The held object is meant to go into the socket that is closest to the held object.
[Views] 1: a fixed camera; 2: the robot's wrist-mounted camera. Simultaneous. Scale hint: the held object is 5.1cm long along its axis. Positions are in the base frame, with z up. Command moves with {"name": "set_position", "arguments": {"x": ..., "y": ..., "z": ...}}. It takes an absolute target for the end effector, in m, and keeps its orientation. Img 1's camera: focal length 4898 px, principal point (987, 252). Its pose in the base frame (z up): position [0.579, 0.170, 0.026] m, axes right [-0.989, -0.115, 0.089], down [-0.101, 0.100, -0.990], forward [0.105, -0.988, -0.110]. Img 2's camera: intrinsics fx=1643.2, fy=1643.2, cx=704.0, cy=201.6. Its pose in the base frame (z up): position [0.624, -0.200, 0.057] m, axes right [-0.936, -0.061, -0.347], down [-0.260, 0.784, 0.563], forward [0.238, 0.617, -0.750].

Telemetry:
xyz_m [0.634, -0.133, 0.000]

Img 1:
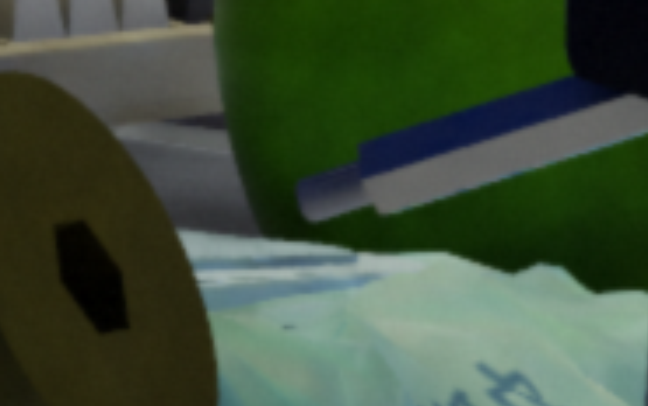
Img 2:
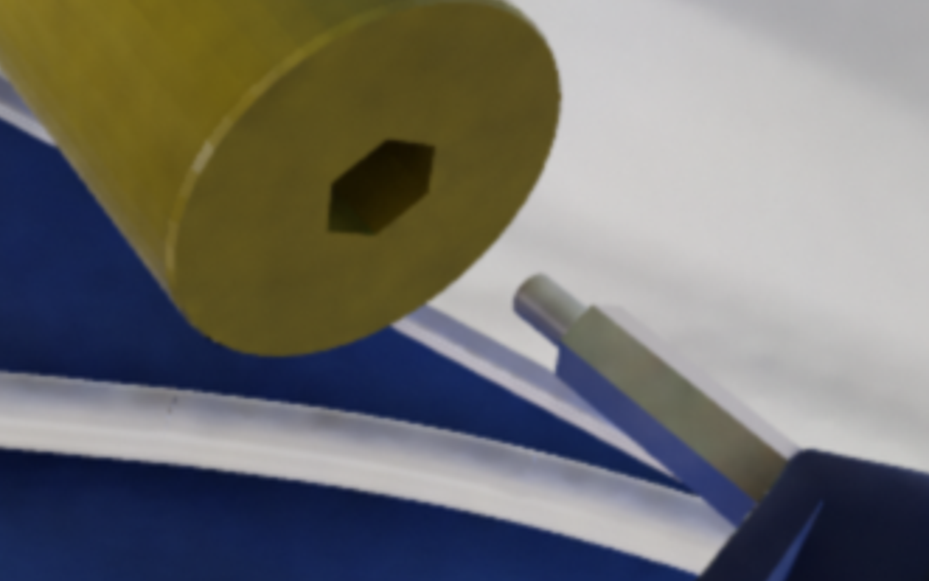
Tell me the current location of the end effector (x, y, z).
[0.634, -0.133, 0.000]
